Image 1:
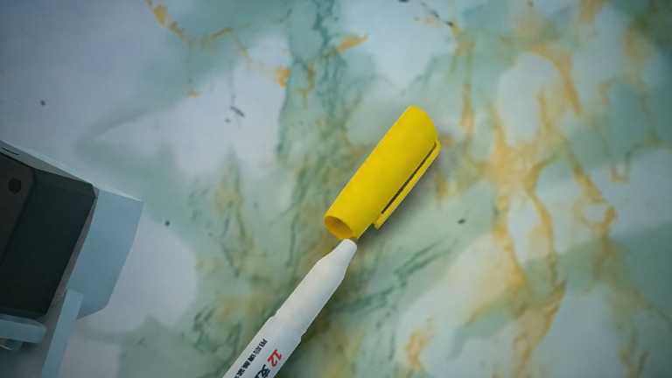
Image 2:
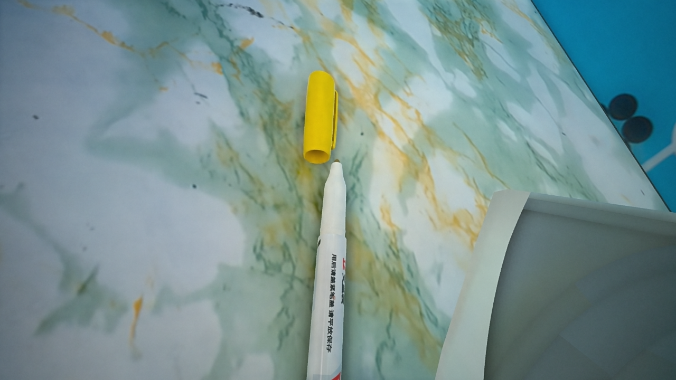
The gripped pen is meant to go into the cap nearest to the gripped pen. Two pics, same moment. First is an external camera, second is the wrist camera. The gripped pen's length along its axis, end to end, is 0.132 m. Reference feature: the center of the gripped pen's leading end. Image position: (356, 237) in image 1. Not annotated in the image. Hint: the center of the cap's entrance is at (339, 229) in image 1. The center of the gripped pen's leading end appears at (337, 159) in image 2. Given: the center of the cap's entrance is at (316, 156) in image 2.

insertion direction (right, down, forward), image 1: [0.56, -0.69, 0.46]
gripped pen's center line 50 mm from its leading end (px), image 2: (329, 288)
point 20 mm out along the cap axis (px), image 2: (313, 201)
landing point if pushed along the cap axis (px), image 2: (337, 154)
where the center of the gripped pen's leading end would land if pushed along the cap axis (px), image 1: (360, 231)
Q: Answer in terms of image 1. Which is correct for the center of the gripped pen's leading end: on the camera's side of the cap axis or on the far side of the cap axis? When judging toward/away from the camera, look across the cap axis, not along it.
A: camera's side
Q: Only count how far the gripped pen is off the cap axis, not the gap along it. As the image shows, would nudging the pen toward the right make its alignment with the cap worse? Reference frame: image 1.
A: Yes
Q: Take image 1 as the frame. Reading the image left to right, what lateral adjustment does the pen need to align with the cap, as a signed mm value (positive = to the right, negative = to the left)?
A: -4.7 mm
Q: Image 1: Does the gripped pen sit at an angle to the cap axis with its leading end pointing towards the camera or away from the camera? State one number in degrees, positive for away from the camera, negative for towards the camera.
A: -3
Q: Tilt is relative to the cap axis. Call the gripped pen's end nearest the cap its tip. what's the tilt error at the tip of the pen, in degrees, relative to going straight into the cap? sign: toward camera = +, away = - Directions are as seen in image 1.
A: +3°
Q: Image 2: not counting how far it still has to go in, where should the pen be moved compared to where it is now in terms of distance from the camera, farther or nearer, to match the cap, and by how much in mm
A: farther, 2.3 mm
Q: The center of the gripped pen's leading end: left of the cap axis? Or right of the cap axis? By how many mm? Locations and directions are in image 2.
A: right, 8.0 mm
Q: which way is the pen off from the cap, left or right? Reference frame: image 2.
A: right
